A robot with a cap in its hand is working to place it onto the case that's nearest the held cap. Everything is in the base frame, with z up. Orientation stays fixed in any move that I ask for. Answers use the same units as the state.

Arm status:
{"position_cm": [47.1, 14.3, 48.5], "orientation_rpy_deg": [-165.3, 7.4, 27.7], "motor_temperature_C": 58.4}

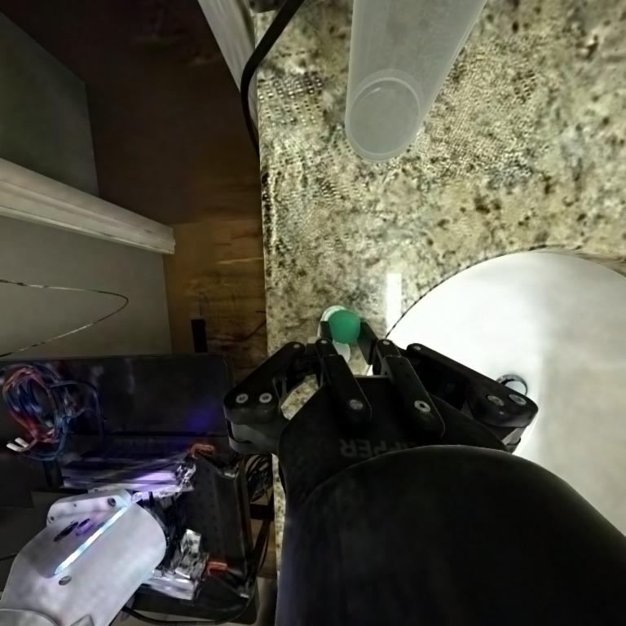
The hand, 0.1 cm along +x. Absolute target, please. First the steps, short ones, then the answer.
Now at [47.1, 14.3, 48.5]
Move by [0.1, 0.0, 0.0]
x: 47.1 + 0.1 = 47.2
y: 14.3 + 0.0 = 14.3
z: 48.5 + 0.0 = 48.5
Final answer: [47.2, 14.3, 48.5]

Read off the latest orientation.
[-165.3, 7.4, 27.7]
